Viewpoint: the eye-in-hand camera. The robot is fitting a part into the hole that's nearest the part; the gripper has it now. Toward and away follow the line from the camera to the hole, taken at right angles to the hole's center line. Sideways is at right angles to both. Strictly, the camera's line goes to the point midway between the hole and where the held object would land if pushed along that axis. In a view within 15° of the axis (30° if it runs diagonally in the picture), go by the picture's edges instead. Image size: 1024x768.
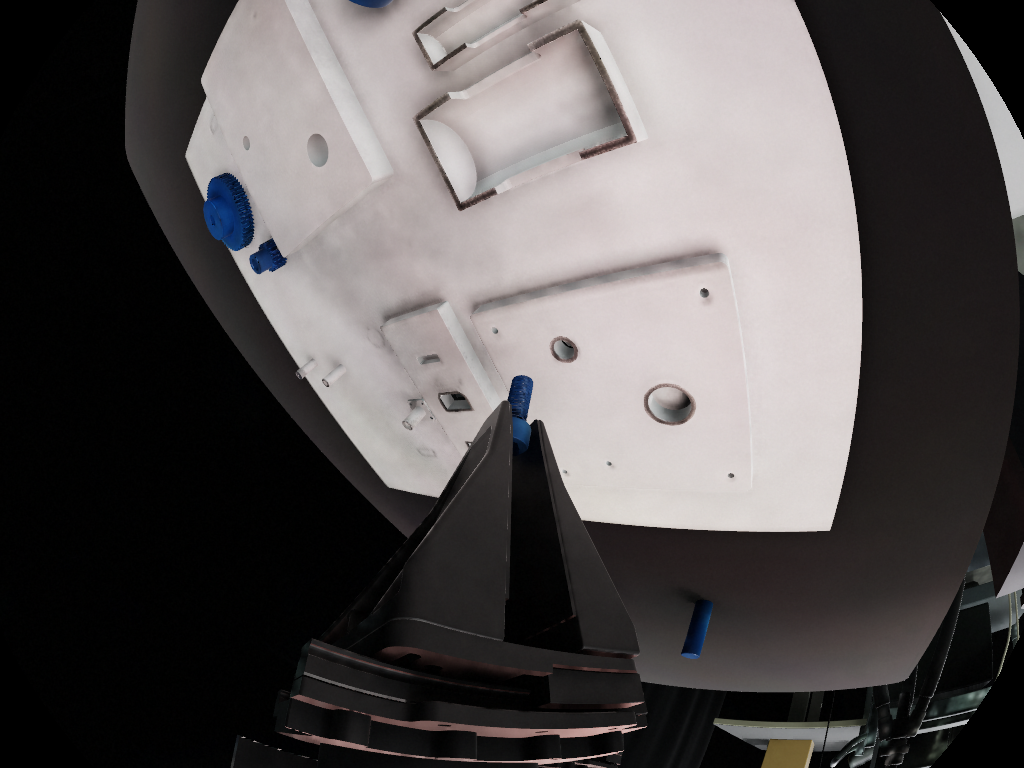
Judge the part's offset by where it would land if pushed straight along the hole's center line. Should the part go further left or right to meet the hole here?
right
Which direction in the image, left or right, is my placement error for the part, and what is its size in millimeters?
Left, 5.7 mm
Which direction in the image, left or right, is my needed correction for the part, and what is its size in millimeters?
Right, 5.7 mm
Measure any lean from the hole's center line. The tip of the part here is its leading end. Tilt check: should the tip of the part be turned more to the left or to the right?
right
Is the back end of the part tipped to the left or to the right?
right
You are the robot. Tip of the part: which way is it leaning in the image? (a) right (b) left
b
